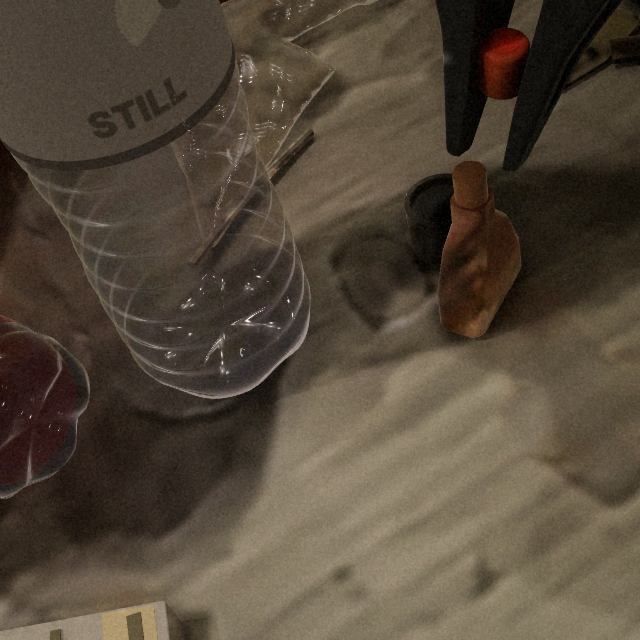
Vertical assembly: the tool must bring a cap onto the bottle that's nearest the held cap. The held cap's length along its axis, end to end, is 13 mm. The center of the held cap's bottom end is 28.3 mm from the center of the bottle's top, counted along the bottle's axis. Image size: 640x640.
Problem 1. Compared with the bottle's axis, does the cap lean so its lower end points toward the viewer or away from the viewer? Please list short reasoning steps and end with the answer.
If it were straight, the cap would be seen about 51° from end-on
It's seen about 44° from end-on
Its rear end leans 51 - 44 = 7° toward the viewer, so its lower end points away from the viewer
Answer: away
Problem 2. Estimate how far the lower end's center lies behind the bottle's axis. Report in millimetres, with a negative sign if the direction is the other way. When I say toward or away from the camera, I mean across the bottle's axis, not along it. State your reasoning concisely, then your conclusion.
Lower end at (502, 83), bottle at (469, 172)
Gap along the axis ≈ 28.3 mm
Pushed straight on, it lands at (507, 166)
Its miss has a component of 1.9 px away from the viewer
Scale that way ≈ 2.55 px/mm
Offset = 1.9 / 2.55 = 0.7 mm
Answer: 0.7
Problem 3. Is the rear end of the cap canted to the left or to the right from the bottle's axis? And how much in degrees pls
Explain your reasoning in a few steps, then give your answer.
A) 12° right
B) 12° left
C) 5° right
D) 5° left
Lower end at (502, 83)
10 mm back along its center line: (504, 53)
If it were straight, that would be at (500, 50)
The difference has a component of 3.7 px to the right
At about 4.25 px/mm, that's 3.7 / 4.25 = 0.9 mm
Its rear end leans asin(0.9 / 10) = 5° that way, so its lower end points to the left
Answer: C
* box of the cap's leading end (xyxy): [476, 65, 527, 102]
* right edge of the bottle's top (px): (486, 170)
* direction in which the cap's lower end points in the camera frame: [0.11, 0.50, 0.86]
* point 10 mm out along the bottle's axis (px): (466, 145)
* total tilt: 9°
